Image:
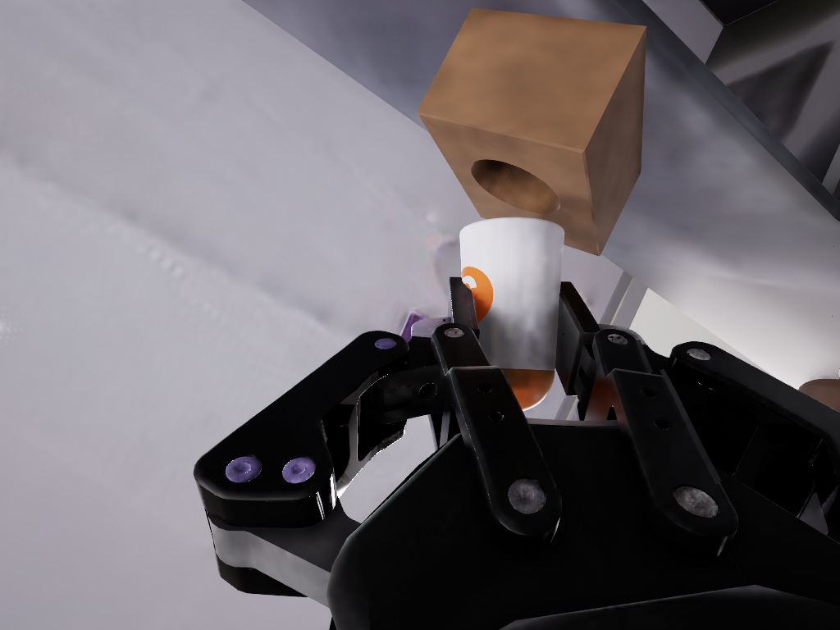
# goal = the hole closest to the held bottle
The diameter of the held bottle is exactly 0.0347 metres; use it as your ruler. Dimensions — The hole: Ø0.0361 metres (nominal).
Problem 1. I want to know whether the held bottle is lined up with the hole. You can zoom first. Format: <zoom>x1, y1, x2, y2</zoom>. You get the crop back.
<zoom>280, 60, 710, 490</zoom>
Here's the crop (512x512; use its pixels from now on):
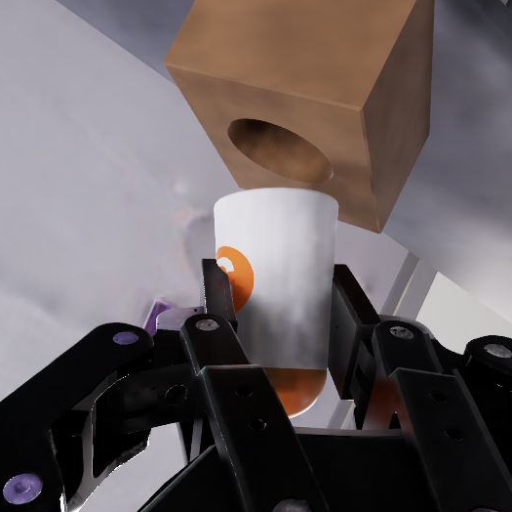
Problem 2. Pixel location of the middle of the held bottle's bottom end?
(275, 205)
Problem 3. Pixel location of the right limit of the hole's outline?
(331, 177)
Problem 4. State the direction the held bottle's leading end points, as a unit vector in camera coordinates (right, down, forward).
[0.04, -0.99, 0.12]
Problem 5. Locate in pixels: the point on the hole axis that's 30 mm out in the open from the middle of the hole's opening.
(236, 237)
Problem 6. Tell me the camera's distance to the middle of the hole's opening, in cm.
19.2 cm
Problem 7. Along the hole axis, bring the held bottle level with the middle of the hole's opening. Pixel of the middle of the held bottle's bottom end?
(306, 143)
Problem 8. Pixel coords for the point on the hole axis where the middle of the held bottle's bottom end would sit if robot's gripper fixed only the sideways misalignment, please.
(250, 209)
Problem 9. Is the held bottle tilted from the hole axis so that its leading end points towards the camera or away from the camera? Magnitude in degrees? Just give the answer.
away, 1°
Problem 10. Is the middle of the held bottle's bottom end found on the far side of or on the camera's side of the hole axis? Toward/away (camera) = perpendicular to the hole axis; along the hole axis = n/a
camera's side
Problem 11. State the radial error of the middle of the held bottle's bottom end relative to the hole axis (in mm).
16.0 mm
